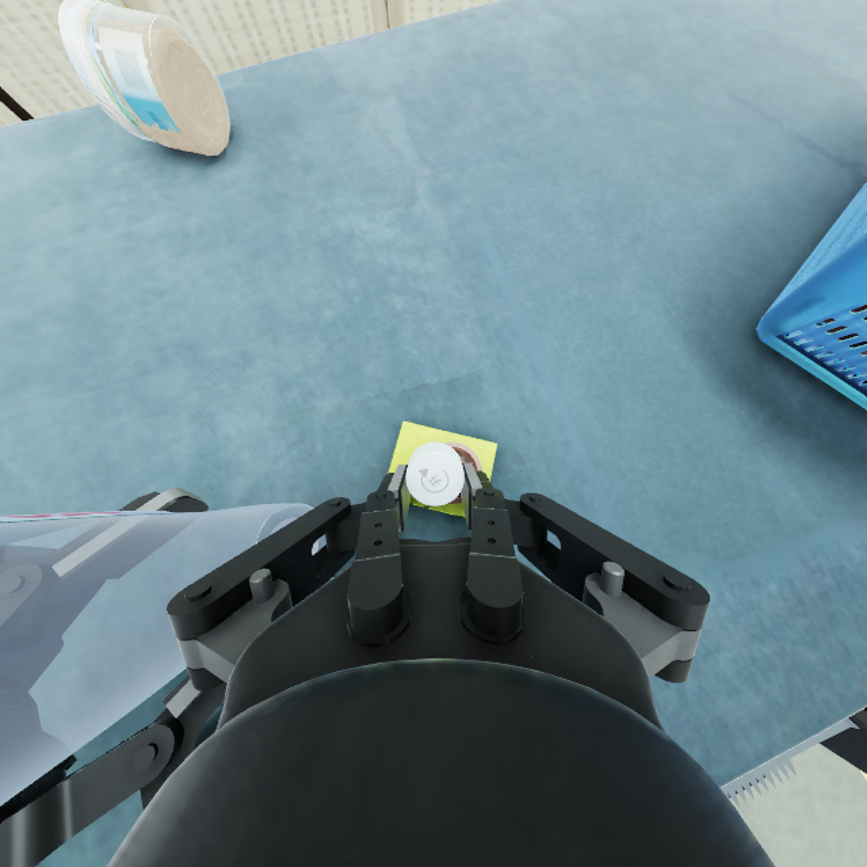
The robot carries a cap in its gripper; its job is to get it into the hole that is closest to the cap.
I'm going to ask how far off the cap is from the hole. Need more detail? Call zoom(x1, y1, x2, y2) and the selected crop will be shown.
zoom(350, 380, 510, 540)
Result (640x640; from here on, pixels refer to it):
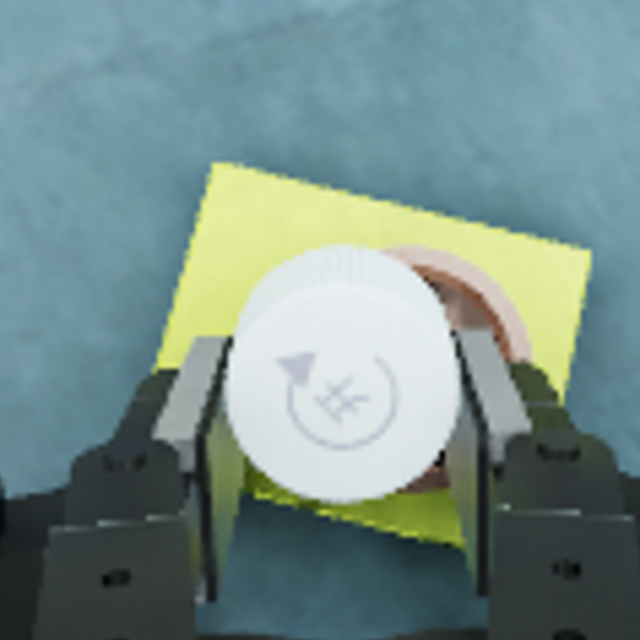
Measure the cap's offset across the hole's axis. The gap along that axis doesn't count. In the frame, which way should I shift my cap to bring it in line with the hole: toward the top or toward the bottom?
bottom
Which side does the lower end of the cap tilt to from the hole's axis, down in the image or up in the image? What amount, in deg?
26° up
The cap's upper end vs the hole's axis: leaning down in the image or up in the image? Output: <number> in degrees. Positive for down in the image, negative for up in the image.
+26
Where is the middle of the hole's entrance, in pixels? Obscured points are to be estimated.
(410, 366)
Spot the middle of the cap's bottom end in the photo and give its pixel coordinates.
(342, 348)
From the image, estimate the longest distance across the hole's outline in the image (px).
208
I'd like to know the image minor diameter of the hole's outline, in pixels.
203
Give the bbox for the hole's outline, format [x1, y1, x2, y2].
[308, 265, 512, 471]
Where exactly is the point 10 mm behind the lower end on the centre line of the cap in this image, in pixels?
(342, 373)
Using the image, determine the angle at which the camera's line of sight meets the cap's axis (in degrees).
20
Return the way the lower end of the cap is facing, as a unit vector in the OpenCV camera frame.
[0.01, -0.22, 0.97]
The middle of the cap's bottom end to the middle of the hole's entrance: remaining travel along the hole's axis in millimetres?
Unclear when looking along the axis: roughly 7 to 24 mm. A side view would help.
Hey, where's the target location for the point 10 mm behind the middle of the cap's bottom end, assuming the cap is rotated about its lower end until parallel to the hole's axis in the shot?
(342, 340)
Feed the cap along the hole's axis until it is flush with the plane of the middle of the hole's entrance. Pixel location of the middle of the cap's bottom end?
(342, 355)
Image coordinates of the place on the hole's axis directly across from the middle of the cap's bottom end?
(415, 359)
